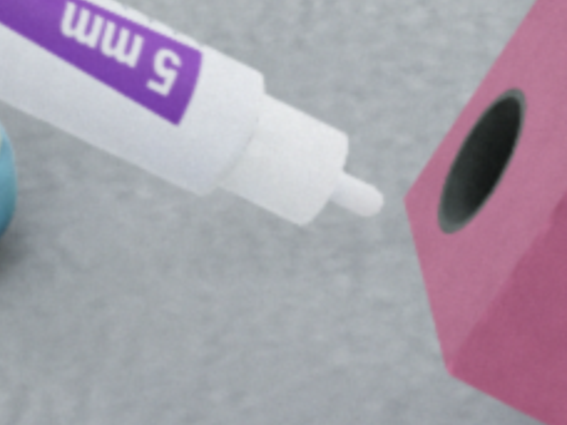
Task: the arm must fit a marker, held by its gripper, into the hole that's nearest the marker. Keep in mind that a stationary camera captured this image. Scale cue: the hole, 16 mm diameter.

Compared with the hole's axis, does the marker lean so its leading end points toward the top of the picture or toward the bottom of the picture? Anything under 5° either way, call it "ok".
ok
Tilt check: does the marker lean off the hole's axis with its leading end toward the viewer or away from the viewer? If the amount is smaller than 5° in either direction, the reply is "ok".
ok
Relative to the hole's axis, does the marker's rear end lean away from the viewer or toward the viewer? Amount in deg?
1.0° toward
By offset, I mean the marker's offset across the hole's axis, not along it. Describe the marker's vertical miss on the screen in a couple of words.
Too far down
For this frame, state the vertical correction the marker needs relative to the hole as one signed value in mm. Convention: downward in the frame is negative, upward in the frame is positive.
+10 mm
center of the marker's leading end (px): (380, 207)
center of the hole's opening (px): (481, 160)
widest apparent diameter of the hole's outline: 143 px
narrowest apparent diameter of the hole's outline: 46 px
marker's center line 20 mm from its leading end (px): (226, 132)
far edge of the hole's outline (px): (461, 150)
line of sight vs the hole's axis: 71.1°
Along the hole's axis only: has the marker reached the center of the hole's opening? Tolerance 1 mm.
no
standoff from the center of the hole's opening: 8 mm
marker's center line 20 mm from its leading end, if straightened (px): (227, 128)
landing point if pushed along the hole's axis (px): (441, 238)
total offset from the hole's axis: 10 mm
